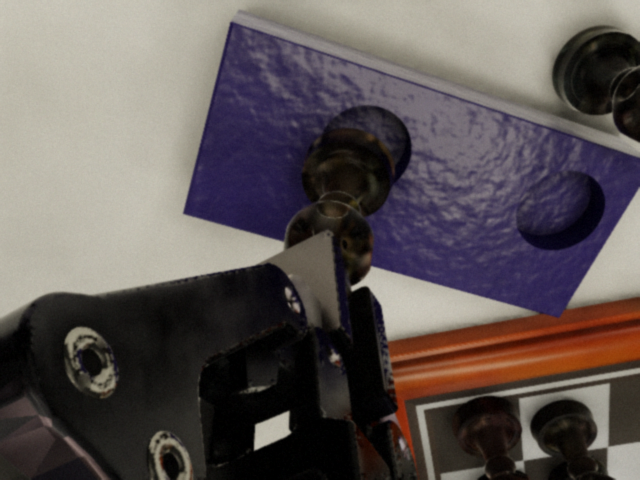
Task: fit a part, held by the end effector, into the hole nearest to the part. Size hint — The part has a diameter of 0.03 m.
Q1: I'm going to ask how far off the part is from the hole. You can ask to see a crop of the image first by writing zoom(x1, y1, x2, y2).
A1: zoom(250, 70, 440, 260)
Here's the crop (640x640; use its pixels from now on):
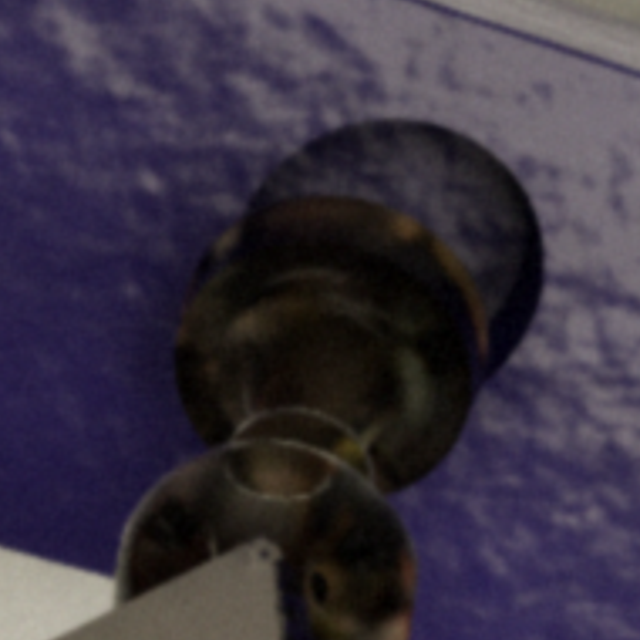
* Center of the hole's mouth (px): (387, 274)
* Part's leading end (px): (336, 331)
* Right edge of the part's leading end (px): (488, 313)
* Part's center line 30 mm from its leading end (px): (285, 495)
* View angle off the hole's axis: 20°
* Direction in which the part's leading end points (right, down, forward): [0.18, -0.57, 0.80]
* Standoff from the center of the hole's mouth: 4.4 mm
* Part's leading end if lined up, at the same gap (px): (391, 289)
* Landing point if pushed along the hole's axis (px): (333, 315)
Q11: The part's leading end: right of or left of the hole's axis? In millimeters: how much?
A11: Left, 6.1 mm
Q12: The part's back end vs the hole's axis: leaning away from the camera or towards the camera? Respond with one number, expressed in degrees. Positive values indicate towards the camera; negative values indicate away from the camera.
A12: -4
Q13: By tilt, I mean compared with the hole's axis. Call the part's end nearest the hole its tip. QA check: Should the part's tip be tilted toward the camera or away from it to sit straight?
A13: The tip should be tilted 4° away from the camera.
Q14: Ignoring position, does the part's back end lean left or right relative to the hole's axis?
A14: Left
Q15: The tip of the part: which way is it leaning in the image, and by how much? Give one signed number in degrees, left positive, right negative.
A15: -13°
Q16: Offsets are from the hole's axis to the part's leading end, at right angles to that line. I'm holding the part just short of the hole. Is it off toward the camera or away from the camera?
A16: It's off away from the camera.
